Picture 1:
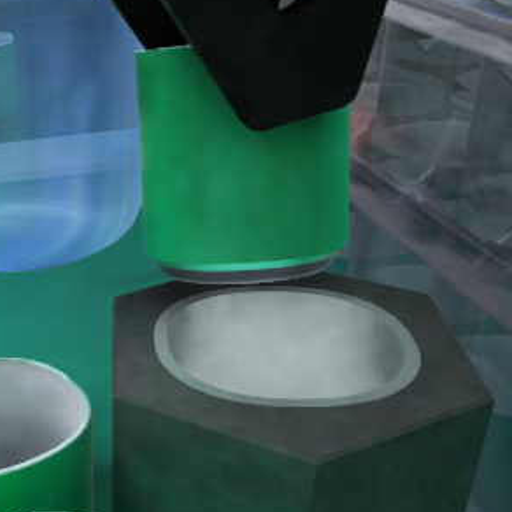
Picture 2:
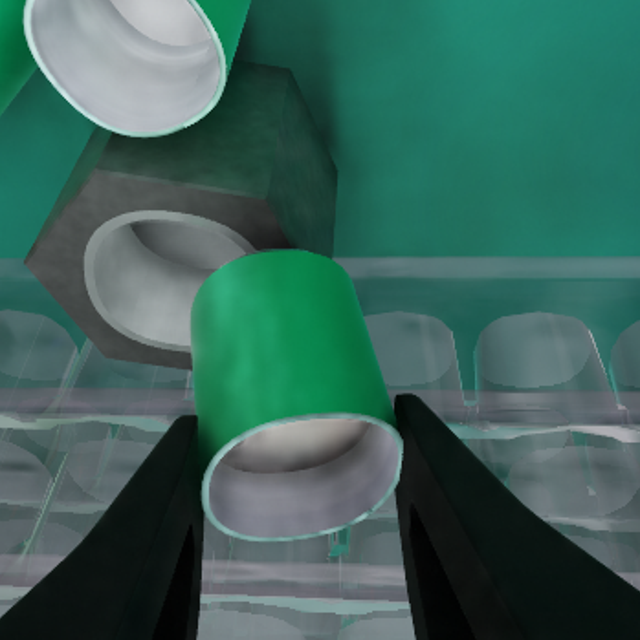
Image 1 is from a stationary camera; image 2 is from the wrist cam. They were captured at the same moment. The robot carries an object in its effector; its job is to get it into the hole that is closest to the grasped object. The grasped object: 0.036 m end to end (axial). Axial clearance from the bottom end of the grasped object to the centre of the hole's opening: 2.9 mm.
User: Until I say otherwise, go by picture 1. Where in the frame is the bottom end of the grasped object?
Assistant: (242, 270)
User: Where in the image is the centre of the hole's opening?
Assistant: (280, 340)
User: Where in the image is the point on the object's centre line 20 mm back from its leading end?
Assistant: (240, 144)
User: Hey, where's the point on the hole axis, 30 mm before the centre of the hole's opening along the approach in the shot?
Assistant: (302, 141)
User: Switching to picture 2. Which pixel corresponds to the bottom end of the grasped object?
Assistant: (270, 299)
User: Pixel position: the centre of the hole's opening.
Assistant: (176, 287)
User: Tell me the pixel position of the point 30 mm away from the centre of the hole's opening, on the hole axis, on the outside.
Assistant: (134, 432)
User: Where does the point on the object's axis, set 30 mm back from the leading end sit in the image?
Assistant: (298, 448)
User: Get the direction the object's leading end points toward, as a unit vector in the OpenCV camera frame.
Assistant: [-0.17, -0.61, 0.77]
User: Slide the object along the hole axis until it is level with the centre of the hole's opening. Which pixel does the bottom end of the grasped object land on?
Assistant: (271, 288)
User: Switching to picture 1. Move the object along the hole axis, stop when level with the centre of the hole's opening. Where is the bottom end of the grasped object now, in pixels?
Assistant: (241, 285)
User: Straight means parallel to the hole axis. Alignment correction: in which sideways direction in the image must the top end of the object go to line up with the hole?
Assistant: Right
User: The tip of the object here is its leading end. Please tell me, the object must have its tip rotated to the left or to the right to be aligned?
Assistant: To the left.
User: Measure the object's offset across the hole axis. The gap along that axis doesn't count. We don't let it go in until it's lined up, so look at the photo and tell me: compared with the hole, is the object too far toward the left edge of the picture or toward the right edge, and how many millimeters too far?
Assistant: Toward the left edge, 6.5 mm
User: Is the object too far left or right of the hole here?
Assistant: left
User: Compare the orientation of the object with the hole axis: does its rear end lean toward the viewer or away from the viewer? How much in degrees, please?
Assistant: away, 13°
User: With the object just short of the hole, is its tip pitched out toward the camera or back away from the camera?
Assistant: Out toward the camera
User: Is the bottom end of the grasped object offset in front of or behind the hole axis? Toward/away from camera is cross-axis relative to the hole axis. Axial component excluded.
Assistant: behind
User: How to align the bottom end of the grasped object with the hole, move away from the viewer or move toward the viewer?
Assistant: toward
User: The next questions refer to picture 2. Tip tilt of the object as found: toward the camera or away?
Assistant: As found, the tip is tilted 4° away from the camera.
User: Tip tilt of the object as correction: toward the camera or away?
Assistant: As correction, the tip should be tilted 4° toward the camera.
